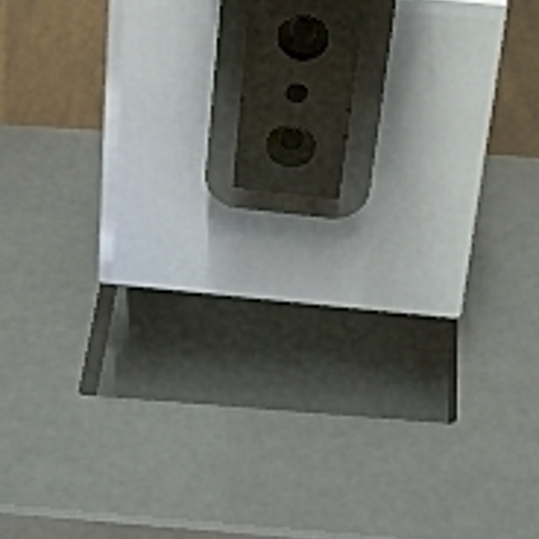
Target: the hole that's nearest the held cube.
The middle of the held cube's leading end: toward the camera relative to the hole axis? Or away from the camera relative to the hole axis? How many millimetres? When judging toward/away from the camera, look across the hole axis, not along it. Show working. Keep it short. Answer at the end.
Leading end at (289, 199), hole at (278, 287)
Gap along the axis ≈ 8.2 mm
Pushed straight in, it lands at (286, 242)
Its miss has a component of 44.9 px away from the camera
Scale that way ≈ 4.07 px/mm
Offset = 44.9 / 4.07 = 11.0 mm
Answer: away, 11.0 mm
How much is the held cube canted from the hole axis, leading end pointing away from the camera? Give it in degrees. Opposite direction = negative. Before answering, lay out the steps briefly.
If it were straight, the held cube would be seen about 54° from end-on
It's seen about 57° from end-on
Its back end leans 57 - 54 = 3° away from the camera, so its leading end points toward the camera
Answer: -3
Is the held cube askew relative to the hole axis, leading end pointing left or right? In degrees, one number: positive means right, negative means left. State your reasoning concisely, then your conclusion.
Leading end at (289, 199)
10 mm back along its center line: (294, 142)
If it were straight, that would be at (292, 144)
The difference has a component of 2.4 px right
At about 6.81 px/mm, that's 2.4 / 6.81 = 0.4 mm
Its back end leans asin(0.4 / 10) = 2° that way, so its leading end points left
Answer: -2
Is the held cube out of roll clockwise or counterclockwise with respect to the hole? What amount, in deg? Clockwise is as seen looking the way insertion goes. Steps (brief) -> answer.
Across its leading end, its midline runs from (119, 183) to (461, 215)
Matched to the hole, that would run from (119, 183) to (461, 215)
So it's rolled about 0°
Answer: 0°
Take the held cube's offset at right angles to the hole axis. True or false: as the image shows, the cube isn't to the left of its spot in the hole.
True
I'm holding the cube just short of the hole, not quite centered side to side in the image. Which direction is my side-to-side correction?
Leftward.
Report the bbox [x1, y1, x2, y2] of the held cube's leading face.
[96, 93, 463, 321]
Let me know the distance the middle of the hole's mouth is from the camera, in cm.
36.2 cm
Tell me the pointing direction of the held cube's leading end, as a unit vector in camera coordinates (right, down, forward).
[-0.01, 0.80, 0.59]
